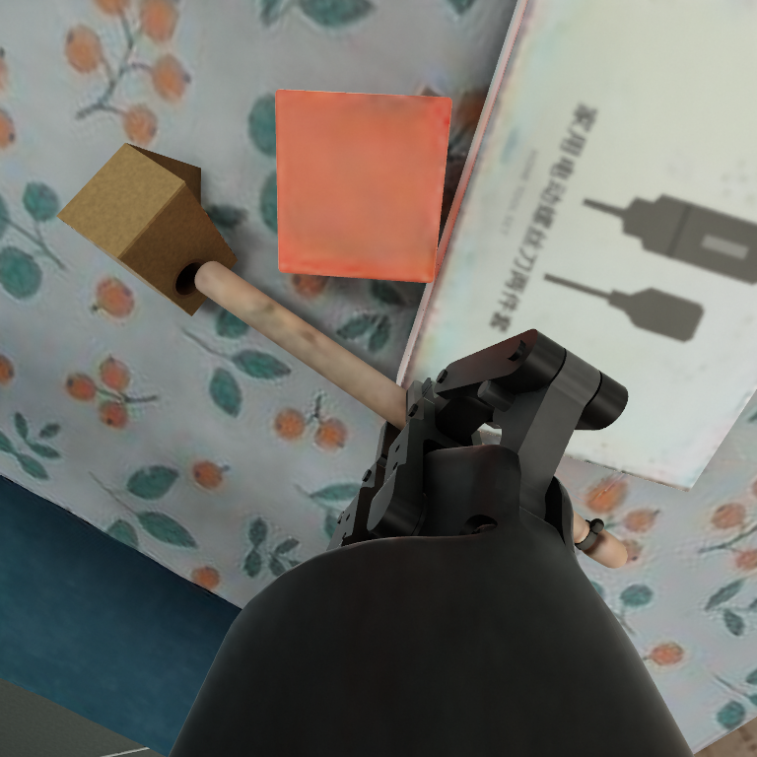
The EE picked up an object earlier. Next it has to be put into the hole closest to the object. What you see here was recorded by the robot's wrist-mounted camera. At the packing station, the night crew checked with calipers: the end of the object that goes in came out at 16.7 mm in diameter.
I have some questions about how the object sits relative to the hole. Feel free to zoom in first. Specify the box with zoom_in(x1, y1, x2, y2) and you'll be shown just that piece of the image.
zoom_in(150, 190, 320, 360)
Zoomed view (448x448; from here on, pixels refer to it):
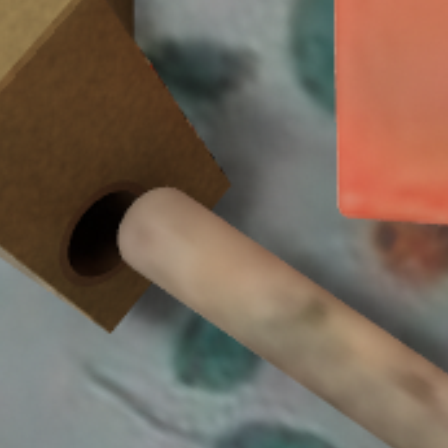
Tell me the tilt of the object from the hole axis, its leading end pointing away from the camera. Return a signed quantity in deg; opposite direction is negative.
-1.5
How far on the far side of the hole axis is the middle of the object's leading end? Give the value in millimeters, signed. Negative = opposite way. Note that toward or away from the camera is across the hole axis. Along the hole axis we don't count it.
-5.5
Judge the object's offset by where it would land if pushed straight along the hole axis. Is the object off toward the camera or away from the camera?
toward the camera
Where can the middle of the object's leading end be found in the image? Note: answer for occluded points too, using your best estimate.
[138, 216]
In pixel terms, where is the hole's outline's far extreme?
[131, 250]
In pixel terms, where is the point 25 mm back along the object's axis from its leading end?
[246, 291]
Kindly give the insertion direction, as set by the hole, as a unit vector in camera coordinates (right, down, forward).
[-0.83, -0.55, 0.10]
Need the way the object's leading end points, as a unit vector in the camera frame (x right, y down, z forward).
[-0.82, -0.56, 0.07]
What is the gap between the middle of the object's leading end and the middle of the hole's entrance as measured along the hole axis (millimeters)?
6.6
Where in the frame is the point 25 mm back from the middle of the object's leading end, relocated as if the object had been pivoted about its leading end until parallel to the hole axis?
[245, 289]
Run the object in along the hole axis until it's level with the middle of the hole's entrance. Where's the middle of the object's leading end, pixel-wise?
[110, 197]
